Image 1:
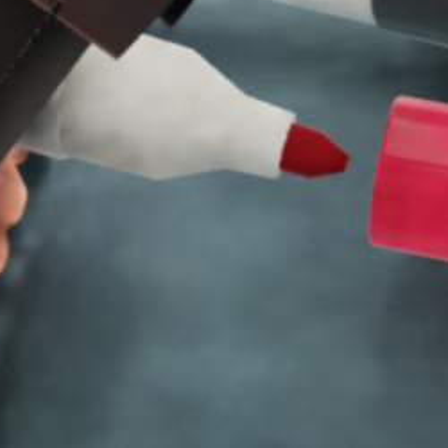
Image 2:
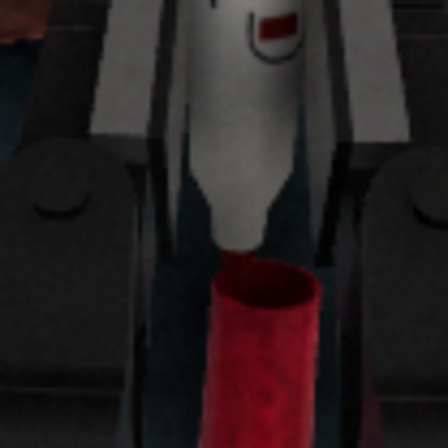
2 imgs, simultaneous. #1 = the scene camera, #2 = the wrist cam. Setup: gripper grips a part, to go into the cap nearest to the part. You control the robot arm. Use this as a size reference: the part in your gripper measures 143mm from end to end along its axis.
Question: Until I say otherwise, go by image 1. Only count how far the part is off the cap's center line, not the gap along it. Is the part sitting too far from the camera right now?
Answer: No

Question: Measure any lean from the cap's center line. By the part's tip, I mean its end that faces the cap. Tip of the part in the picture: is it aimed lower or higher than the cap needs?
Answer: lower

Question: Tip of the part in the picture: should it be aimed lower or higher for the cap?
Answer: higher

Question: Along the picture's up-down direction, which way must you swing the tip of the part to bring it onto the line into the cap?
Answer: Upward

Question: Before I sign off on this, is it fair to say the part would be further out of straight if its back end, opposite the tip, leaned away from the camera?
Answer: No
